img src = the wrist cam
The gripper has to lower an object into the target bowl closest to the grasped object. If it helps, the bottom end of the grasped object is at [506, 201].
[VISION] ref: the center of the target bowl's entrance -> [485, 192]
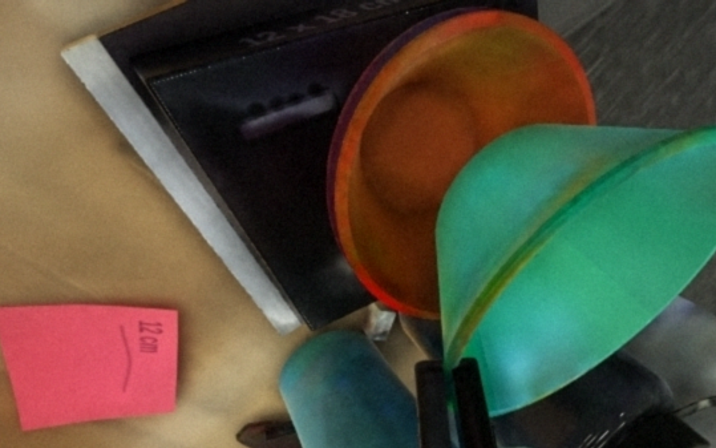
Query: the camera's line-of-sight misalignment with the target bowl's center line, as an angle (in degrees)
40.8

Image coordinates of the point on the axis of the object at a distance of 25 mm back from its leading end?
[545, 243]

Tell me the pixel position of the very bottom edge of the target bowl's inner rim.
[417, 308]

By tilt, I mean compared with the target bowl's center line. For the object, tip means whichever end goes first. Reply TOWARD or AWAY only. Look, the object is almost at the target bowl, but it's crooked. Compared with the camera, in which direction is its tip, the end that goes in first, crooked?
TOWARD

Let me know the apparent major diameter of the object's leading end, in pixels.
171

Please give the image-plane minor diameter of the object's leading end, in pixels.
101

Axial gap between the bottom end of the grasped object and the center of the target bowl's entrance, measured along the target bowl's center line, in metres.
0.0133 m

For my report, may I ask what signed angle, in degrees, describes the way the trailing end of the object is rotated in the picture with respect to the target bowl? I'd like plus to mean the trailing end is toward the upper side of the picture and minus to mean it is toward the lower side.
-11.4°

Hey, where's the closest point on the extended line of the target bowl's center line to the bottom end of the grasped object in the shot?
[504, 205]

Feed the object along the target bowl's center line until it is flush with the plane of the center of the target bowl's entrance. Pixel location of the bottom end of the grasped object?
[487, 189]

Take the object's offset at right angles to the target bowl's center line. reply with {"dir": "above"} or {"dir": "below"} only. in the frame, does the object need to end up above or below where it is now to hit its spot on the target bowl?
{"dir": "below"}

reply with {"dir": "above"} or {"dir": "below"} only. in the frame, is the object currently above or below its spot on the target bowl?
{"dir": "above"}

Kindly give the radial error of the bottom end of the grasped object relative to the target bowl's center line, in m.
0.0015
